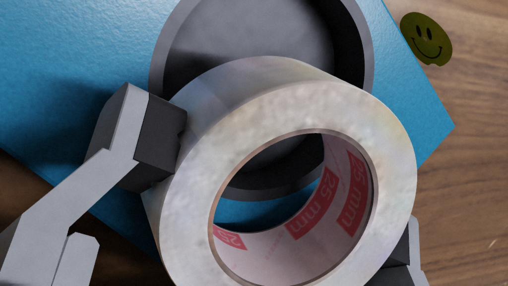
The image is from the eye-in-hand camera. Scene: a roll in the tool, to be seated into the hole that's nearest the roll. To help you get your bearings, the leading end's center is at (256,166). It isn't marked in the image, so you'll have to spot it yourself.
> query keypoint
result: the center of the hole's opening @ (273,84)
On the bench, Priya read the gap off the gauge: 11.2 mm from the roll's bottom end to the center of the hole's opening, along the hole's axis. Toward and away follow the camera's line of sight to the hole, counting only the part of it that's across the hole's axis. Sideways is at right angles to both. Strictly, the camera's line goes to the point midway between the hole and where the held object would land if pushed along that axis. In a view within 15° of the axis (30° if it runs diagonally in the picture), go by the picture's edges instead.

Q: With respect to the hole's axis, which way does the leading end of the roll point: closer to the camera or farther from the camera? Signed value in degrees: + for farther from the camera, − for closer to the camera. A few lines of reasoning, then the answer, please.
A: Leading end at (256,166)
20 mm back along its center line: (284,198)
If it were straight, that would be at (291,191)
The difference has a component of 2.9 px closer to the camera
At about 3.13 px/mm, that's 2.9 / 3.13 = 0.9 mm
Its tail end leans asin(0.9 / 20) = 3° that way, so its leading end points farther from the camera
Final answer: 3

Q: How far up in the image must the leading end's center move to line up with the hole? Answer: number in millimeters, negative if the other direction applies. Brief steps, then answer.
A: Leading end at (256,166), hole at (273,84)
Gap along the axis ≈ 11.2 mm
Pushed straight in, it lands at (240,154)
Its miss has a component of 76.7 px down in the image
Scale that way ≈ 3.25 px/mm
Offset = 76.7 / 3.25 = 23.6 mm
Final answer: 23.6

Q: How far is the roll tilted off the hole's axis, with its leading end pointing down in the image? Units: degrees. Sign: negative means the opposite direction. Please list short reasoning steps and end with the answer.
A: Leading end at (256,166)
20 mm back along its center line: (284,198)
If it were straight, that would be at (291,191)
The difference has a component of 9.0 px down in the image
At about 3.92 px/mm, that's 9.0 / 3.92 = 2.3 mm
Its tail end leans asin(2.3 / 20) = 7° that way, so its leading end points up in the image
Final answer: -7
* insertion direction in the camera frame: [-0.44, -0.28, 0.85]
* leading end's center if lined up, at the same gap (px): (292,91)
